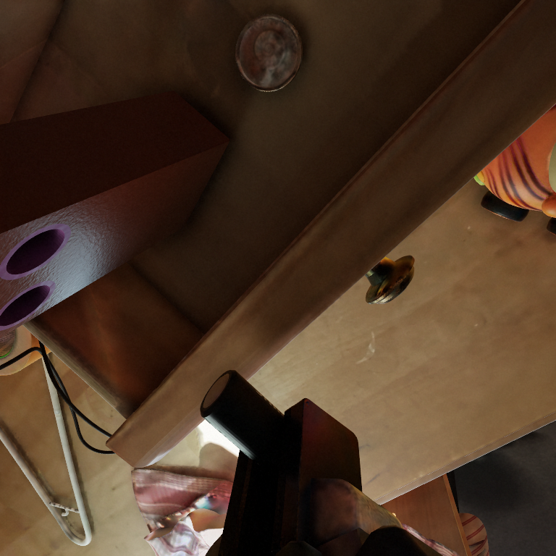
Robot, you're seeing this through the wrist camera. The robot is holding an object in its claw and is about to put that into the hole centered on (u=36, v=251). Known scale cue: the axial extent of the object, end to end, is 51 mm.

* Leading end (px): (215, 389)
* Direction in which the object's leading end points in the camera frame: [-0.70, -0.67, -0.23]
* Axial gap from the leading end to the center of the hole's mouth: 54.5 mm
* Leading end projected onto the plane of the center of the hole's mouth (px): (59, 249)

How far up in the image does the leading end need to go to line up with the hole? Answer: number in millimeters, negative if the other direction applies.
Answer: -3.9

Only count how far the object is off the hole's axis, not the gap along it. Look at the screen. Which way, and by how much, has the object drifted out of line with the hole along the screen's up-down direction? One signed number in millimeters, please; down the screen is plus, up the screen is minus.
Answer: -3.9 mm

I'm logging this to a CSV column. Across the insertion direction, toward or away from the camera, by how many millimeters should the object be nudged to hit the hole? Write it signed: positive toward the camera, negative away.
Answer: 7.4

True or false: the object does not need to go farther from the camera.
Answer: True

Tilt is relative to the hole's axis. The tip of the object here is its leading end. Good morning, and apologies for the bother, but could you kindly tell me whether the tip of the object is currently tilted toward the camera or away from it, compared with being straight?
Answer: Toward

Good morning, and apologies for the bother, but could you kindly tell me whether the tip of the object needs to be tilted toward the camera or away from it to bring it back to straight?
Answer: Away
